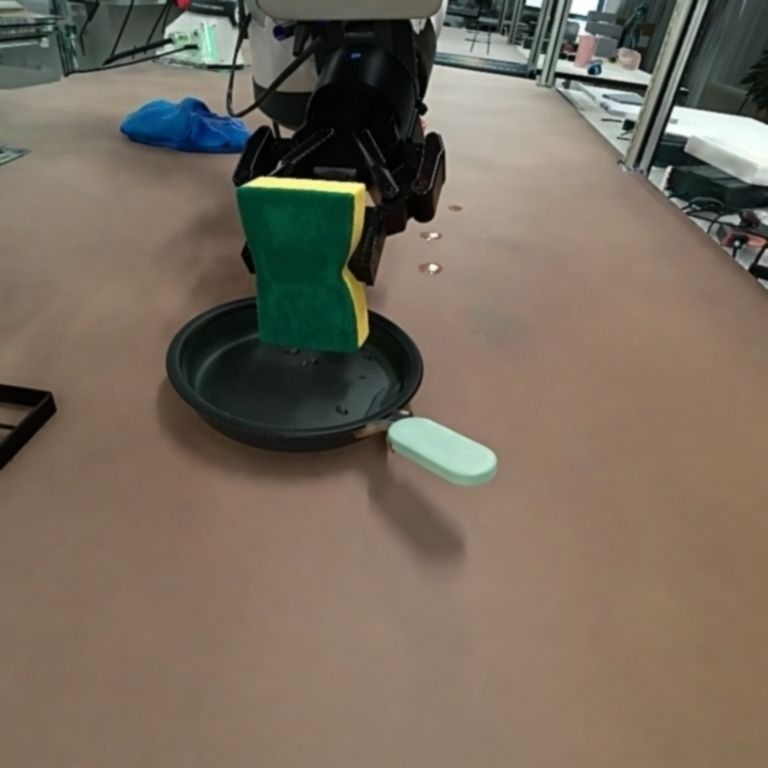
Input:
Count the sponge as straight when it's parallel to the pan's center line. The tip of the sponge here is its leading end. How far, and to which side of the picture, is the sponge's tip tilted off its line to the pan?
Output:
6° to the right

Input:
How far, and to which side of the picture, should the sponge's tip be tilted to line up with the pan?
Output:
6° to the left

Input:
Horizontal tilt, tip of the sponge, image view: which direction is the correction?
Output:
Left

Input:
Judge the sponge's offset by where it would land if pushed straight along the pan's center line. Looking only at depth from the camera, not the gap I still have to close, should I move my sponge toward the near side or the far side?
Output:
Toward the near side.

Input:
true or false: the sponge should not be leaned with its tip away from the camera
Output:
false

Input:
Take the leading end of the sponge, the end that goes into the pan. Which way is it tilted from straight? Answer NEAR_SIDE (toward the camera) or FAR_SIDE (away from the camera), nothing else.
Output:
NEAR_SIDE

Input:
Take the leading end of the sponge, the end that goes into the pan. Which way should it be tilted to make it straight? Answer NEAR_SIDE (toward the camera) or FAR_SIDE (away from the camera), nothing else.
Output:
FAR_SIDE

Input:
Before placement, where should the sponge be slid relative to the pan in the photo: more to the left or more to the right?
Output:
It should be slid more to the left.

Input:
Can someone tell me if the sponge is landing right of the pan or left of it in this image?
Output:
It's landing right of it.

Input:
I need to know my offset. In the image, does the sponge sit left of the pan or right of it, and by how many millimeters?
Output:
Right of it, 5.3 mm
